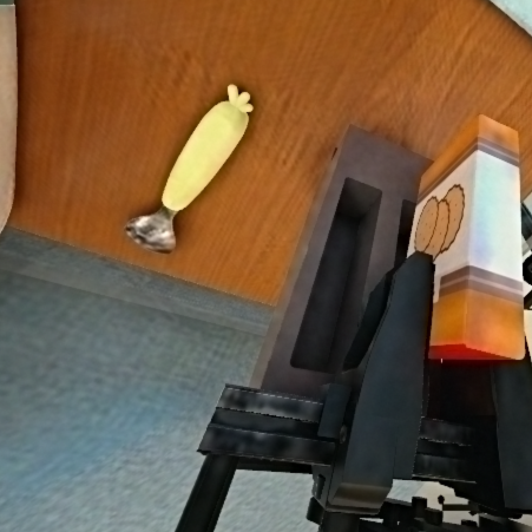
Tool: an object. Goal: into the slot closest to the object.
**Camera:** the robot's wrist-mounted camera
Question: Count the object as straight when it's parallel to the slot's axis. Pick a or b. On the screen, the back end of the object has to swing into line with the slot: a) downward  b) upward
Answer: b
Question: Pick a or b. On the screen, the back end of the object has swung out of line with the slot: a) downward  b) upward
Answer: a
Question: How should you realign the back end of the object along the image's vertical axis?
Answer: Tilt it up
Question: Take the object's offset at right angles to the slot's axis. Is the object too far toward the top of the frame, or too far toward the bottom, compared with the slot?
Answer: Too far toward the top
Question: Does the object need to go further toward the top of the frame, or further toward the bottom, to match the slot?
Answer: Further toward the bottom
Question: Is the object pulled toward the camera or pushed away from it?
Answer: pushed
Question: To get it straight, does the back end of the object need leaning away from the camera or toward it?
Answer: Away from the camera
